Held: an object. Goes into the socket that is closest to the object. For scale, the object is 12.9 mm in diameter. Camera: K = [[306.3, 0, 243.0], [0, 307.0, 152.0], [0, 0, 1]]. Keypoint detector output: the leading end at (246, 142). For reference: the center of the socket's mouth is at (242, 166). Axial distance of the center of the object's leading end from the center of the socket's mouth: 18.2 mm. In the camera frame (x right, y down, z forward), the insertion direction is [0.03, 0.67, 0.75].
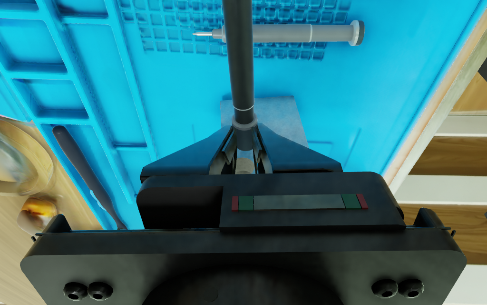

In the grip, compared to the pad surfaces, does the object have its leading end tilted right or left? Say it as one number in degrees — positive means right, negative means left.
0
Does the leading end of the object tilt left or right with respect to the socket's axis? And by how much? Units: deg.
1 degree right
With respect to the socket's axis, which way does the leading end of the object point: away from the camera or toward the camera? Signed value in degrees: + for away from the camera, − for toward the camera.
+5
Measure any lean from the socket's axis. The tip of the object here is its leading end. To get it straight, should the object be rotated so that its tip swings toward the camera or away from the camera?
Toward the camera
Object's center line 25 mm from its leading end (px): (243, 110)
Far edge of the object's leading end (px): (245, 133)
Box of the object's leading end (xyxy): [234, 133, 257, 152]
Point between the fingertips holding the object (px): (245, 137)
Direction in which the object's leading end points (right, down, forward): [0.05, 0.60, 0.80]
